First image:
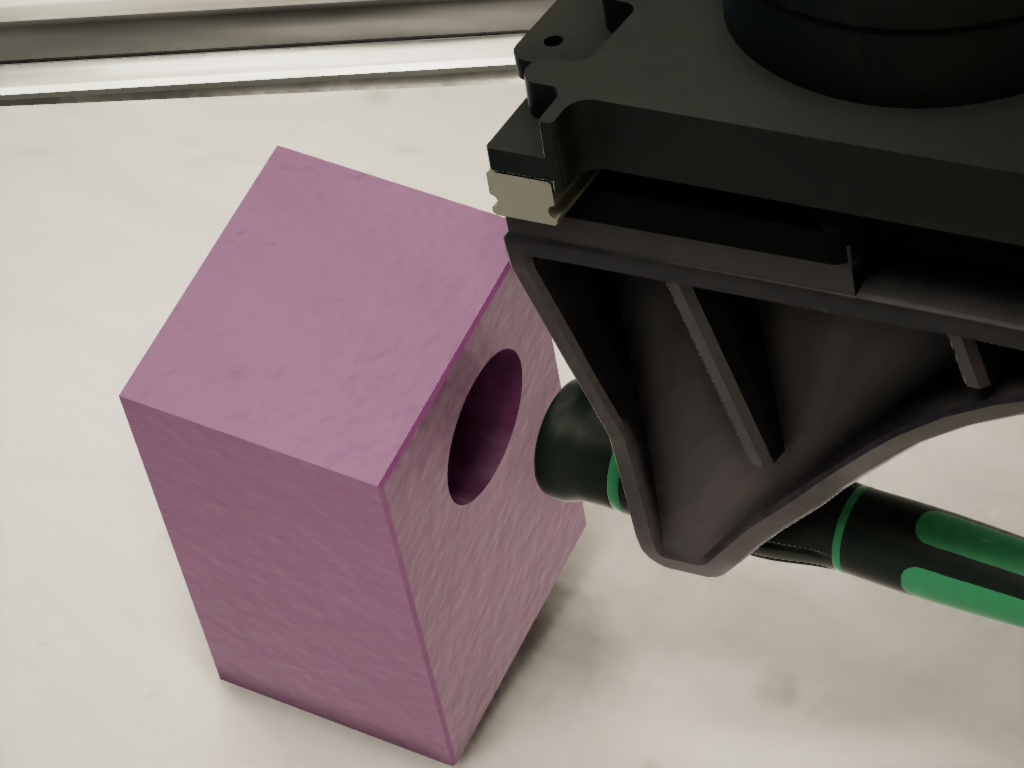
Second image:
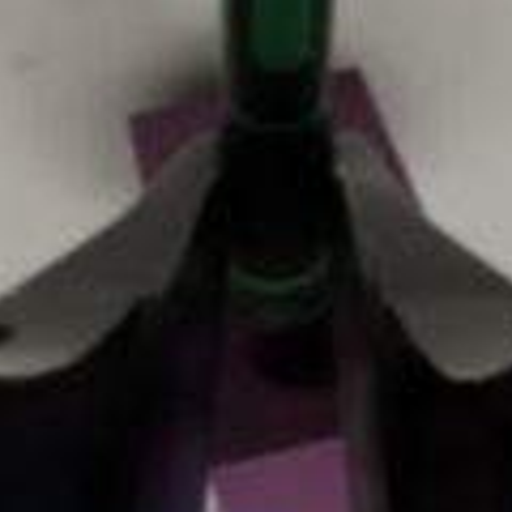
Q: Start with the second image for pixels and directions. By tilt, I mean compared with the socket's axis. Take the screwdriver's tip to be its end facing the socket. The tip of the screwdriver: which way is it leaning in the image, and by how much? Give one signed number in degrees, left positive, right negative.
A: 3°
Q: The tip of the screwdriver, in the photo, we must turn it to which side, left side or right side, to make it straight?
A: right
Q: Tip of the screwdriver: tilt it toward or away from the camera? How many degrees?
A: Toward, 5°
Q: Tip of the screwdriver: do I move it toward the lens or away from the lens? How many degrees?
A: Toward the lens, 5°
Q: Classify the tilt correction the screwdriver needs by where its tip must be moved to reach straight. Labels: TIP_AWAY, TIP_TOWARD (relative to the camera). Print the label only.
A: TIP_TOWARD
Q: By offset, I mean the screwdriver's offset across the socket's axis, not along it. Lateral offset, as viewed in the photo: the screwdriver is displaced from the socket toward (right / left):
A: Left
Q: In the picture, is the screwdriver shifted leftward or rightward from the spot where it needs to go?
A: It's shifted leftward.
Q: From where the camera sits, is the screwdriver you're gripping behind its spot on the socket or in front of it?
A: Behind
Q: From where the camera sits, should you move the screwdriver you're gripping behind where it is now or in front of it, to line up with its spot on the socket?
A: In front
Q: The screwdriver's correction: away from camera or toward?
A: Toward the camera.
